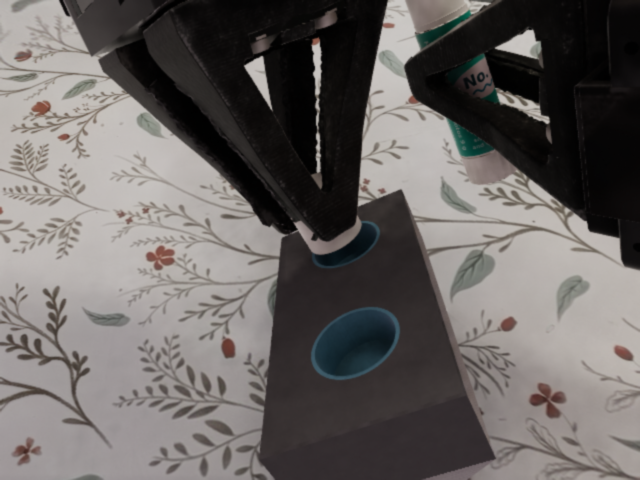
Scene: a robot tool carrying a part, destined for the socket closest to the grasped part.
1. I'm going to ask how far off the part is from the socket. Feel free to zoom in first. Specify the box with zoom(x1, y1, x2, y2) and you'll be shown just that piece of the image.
zoom(290, 200, 400, 310)
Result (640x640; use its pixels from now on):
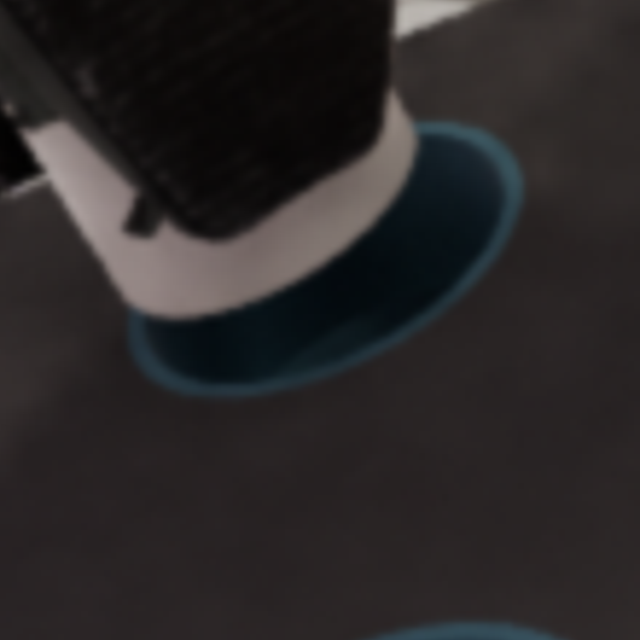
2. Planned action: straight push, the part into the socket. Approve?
No. Swing the part's rear end 3° right and 2° to the near side, pivoting on its leading end. Move the part 2 mm right. Then slide it straight in.
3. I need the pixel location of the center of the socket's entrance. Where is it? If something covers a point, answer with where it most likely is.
(321, 254)
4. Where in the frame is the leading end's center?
(266, 209)
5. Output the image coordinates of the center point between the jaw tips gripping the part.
(156, 141)
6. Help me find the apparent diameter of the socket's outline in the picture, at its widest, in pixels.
392 px
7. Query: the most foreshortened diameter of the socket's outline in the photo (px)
196 px
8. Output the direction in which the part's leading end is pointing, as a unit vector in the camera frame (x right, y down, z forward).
[0.47, 0.77, 0.44]
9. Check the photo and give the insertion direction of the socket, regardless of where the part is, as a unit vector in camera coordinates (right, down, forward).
[0.42, 0.77, 0.48]
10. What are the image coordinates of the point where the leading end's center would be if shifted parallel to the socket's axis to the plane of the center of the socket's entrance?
(299, 272)
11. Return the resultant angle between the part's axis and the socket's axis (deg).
4°
